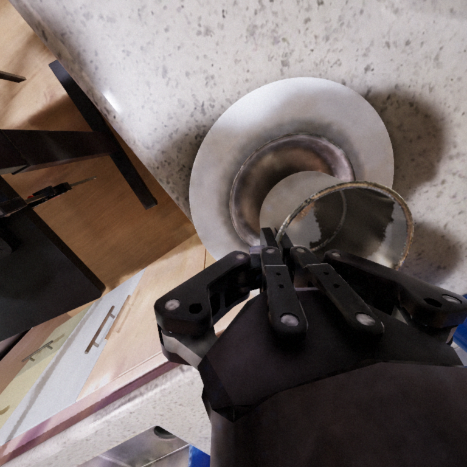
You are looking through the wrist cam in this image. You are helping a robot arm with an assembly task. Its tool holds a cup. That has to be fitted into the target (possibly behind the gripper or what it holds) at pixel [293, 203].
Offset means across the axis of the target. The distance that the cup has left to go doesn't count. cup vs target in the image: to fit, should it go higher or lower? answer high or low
high
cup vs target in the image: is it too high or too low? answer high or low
low
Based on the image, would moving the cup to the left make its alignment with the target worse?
No
